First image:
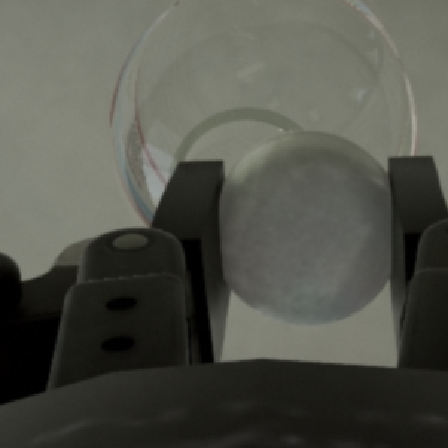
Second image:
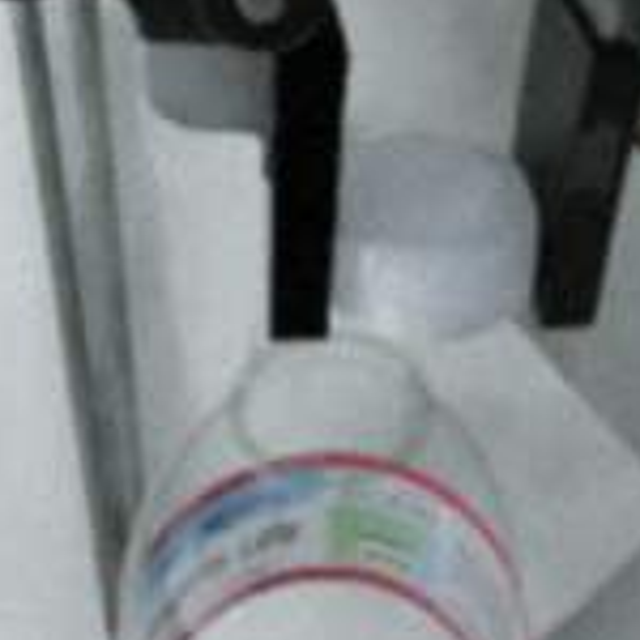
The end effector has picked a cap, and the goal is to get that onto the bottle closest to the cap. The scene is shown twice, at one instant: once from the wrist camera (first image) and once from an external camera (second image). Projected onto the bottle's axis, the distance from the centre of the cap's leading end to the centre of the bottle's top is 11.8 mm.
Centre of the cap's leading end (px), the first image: [308, 218]
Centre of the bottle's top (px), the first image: [244, 203]
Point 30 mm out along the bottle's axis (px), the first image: [229, 257]
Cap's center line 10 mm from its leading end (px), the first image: [306, 238]
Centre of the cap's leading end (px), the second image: [421, 264]
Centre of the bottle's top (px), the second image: [334, 341]
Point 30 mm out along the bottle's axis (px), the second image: [341, 143]
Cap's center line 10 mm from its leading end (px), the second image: [427, 200]
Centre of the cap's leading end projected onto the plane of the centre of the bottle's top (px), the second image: [415, 335]
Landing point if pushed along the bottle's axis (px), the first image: [309, 199]

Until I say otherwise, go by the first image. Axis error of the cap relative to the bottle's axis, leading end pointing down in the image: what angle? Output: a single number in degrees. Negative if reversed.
-1.0

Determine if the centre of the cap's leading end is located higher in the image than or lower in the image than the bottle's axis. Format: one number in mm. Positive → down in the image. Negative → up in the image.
-0.5

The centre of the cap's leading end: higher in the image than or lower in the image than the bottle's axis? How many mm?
Higher, 0.5 mm
